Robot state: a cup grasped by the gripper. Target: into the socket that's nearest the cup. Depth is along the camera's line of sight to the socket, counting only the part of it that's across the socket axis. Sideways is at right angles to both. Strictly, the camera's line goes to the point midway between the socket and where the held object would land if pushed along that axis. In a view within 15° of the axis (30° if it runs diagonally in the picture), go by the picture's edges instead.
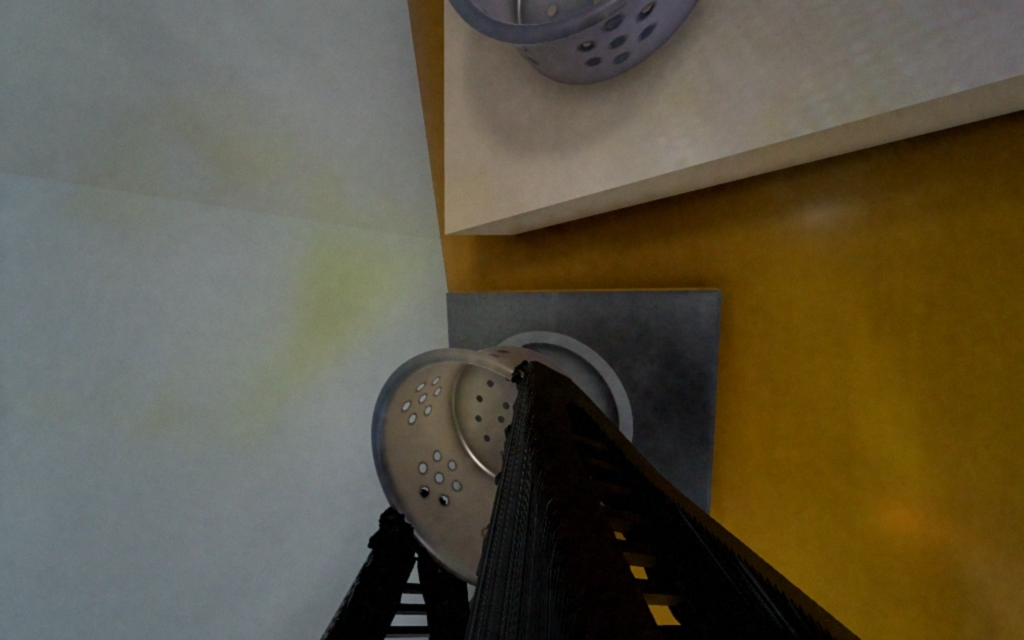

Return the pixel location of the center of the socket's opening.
(544, 413)
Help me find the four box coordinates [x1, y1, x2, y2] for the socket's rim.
[483, 342, 619, 482]
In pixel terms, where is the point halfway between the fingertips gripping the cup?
(474, 442)
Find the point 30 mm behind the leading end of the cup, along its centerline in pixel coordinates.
(476, 464)
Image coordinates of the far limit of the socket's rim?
(503, 453)
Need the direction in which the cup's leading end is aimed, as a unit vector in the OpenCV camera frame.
[0.41, -0.17, 0.90]
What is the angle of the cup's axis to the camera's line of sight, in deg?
36°
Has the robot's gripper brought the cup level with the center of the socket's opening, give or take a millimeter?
no
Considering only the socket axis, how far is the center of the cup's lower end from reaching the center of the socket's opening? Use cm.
2.85 cm
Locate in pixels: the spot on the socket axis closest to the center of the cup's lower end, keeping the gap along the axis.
(518, 441)
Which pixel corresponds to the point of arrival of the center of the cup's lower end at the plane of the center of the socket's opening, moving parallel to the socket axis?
(543, 394)
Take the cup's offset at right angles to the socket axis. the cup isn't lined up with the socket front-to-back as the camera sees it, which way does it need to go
back, away from the camera
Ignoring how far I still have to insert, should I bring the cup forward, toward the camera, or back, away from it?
I should bring it back.
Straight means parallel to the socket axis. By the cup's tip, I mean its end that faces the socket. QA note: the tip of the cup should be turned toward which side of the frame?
Right
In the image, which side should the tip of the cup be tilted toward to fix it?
Right
